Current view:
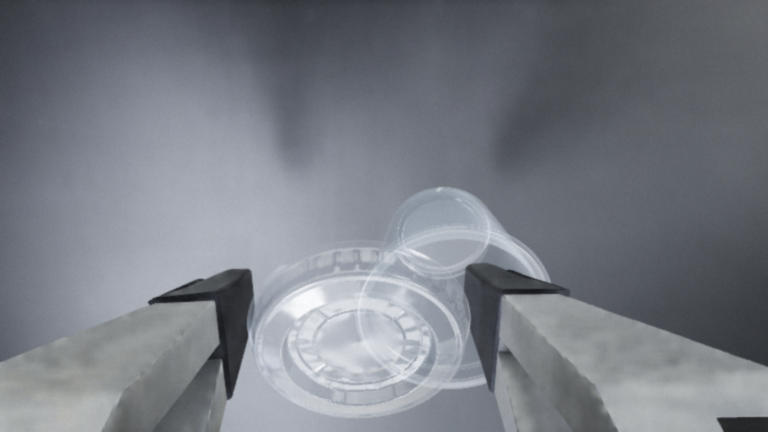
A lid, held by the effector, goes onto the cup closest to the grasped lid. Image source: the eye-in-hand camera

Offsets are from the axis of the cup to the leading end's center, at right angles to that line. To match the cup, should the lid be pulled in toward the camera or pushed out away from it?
Pushed out

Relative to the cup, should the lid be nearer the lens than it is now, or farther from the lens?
Farther

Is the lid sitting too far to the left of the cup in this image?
Yes

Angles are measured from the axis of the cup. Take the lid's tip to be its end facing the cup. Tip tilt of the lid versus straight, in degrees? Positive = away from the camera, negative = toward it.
-9°

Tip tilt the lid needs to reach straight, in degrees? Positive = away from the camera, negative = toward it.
+9°

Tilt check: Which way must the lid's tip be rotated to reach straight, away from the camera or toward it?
The tip must be rotated 9° away from the camera.
